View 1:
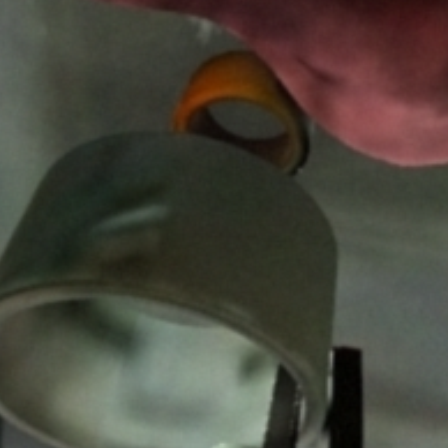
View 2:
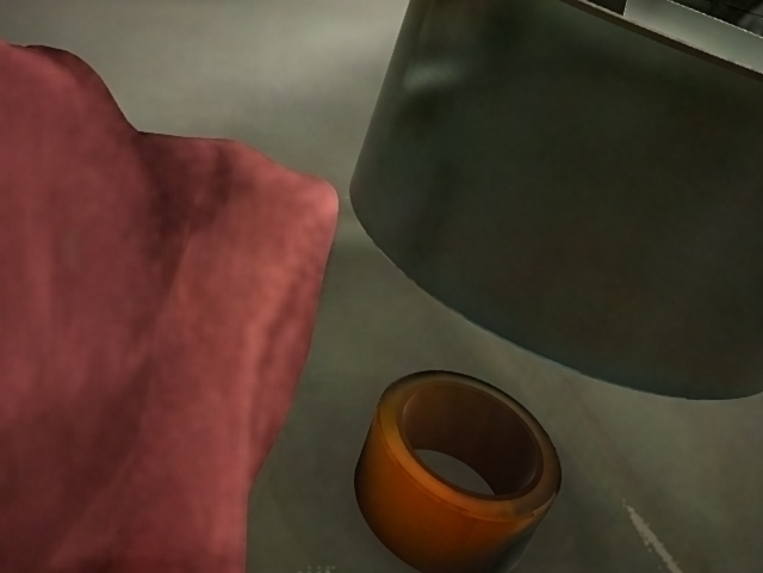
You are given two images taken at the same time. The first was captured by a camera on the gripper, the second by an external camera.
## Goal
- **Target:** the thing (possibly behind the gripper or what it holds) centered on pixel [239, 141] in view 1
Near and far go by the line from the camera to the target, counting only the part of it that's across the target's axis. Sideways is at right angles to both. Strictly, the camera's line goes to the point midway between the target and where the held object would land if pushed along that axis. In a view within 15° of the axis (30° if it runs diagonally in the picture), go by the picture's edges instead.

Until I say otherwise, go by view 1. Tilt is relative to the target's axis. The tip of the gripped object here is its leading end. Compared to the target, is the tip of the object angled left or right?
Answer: Left.
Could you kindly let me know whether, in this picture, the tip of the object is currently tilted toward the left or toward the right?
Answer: The tip is tilted toward the left.
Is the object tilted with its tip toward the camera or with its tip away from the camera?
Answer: It's tilted 3.6° with its tip toward the camera.
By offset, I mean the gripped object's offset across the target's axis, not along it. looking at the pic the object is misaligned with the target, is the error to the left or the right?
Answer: to the left
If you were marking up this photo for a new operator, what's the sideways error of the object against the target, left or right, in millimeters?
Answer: Left, 4.4 mm
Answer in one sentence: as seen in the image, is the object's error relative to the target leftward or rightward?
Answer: Its error is leftward.
